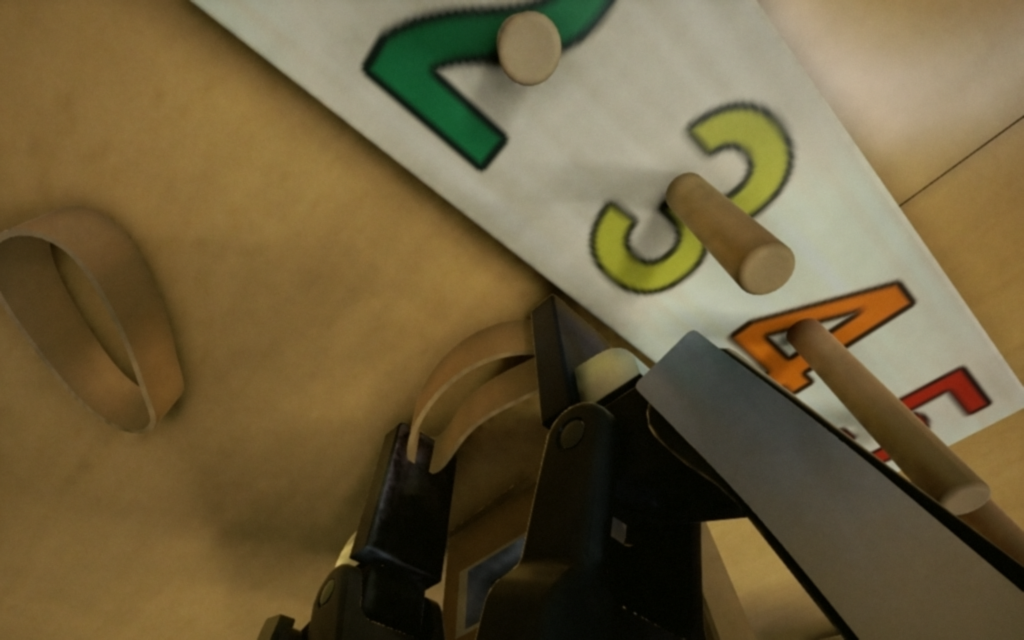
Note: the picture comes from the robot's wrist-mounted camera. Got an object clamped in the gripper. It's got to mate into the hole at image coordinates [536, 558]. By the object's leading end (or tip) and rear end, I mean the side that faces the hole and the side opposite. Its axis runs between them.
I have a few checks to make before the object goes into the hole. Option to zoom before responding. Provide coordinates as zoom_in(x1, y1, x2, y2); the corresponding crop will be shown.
zoom_in(250, 70, 820, 640)
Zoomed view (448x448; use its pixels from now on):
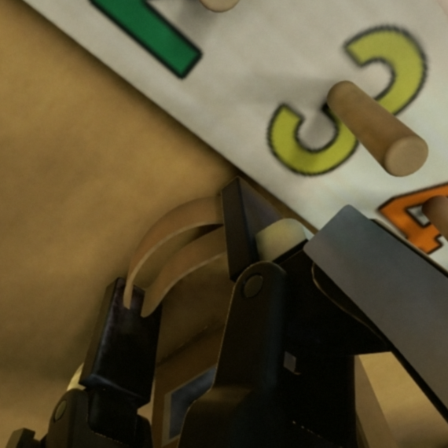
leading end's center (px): [195, 267]
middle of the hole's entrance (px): [225, 384]
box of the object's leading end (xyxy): [143, 210, 257, 319]
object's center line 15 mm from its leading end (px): [161, 244]
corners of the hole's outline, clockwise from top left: [171, 393], [284, 325], [296, 372], [168, 439]
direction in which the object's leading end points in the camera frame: [0.71, 0.57, 0.41]
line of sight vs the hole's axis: 48.8°

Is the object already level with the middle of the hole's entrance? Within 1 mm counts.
no
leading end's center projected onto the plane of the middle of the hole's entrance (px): [261, 312]
